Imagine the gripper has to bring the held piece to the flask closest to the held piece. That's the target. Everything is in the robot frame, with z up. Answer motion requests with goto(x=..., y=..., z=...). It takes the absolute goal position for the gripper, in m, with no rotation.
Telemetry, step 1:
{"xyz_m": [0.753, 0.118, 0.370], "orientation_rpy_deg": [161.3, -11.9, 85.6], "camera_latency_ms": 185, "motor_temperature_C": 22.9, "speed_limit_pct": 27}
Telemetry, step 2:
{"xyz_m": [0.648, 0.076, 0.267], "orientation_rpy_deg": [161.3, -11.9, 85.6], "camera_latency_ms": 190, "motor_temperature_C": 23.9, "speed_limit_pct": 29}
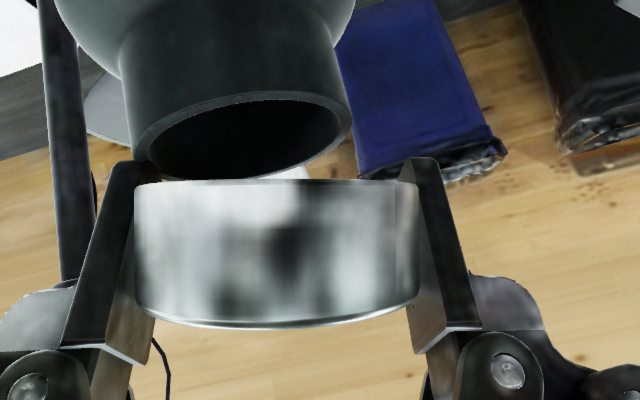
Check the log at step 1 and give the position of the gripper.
[0.753, 0.118, 0.370]

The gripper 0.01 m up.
goto(x=0.648, y=0.076, z=0.277)
